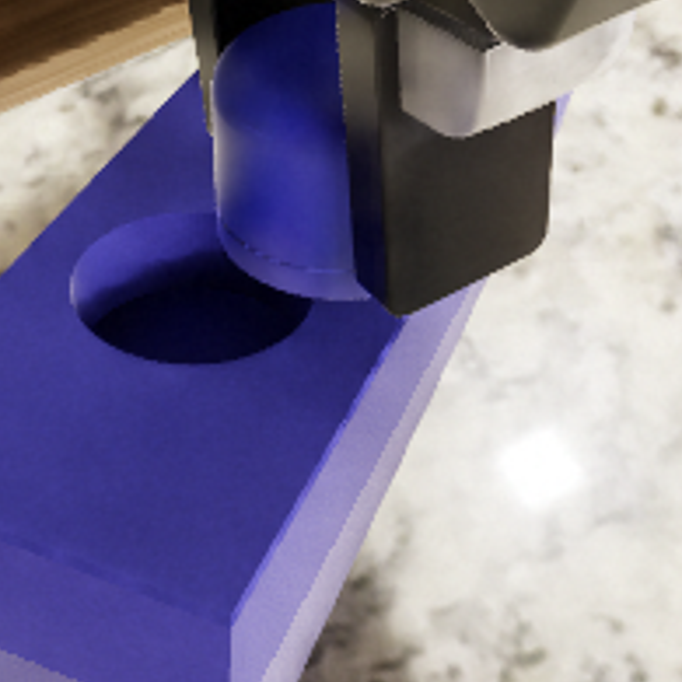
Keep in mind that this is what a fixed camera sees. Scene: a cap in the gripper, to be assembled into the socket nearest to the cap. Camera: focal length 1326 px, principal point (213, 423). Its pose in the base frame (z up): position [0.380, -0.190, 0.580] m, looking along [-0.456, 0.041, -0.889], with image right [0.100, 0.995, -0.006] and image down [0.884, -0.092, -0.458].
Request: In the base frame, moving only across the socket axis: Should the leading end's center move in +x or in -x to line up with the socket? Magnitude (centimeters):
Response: 0.54 cm -x
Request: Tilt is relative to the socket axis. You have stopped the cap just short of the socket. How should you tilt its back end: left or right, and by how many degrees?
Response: Right, 4°
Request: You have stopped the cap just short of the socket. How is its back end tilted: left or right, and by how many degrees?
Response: Left, 4°
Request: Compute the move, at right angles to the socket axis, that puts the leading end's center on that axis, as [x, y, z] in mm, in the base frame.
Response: [-5.4, -17.9, -0.9]
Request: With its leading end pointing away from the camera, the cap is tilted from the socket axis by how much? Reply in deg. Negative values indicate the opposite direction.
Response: 0
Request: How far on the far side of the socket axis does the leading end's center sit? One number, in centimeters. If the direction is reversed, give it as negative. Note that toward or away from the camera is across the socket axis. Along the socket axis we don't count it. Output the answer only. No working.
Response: -0.27
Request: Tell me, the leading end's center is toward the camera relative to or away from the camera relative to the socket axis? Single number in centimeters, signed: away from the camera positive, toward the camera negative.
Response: -0.27
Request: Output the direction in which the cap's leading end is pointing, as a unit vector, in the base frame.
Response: [0.31, 0.02, -0.95]
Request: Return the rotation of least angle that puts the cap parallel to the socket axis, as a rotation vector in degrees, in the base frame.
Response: [-4, 0, -1]
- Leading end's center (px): (343, 221)
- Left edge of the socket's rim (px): (70, 278)
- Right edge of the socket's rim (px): (315, 288)
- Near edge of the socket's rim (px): (184, 364)
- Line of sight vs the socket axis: 52 degrees
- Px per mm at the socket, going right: 7.7
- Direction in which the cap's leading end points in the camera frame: [0.06, 0.71, 0.70]
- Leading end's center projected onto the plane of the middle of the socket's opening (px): (336, 302)
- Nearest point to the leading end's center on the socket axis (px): (192, 202)
